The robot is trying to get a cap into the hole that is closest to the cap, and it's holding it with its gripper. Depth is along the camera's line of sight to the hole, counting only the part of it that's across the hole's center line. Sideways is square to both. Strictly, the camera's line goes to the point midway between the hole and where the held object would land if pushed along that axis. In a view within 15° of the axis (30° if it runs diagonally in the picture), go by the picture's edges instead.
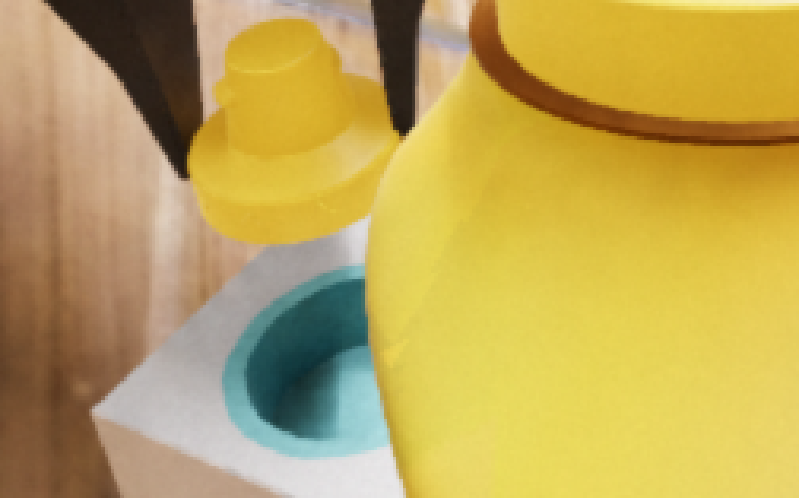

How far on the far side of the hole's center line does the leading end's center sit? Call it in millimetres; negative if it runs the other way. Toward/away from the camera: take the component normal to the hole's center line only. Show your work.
Leading end at (305, 173), hole at (355, 352)
Gap along the axis ≈ 32.3 mm
Pushed straight in, it lands at (336, 297)
Its miss has a component of 58.3 px farther from the camera
Scale that way ≈ 3.44 px/mm
Offset = 58.3 / 3.44 = 16.9 mm
=> 16.9

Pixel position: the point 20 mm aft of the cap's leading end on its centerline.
(284, 89)

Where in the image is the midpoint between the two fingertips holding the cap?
(295, 145)

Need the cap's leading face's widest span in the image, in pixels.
218

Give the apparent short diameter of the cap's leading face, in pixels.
125

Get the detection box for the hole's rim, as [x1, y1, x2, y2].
[246, 275, 464, 439]

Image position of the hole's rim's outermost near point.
(375, 431)

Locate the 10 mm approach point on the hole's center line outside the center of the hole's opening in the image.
(346, 314)

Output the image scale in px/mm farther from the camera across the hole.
3.6

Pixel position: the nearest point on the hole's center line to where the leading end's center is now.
(324, 225)
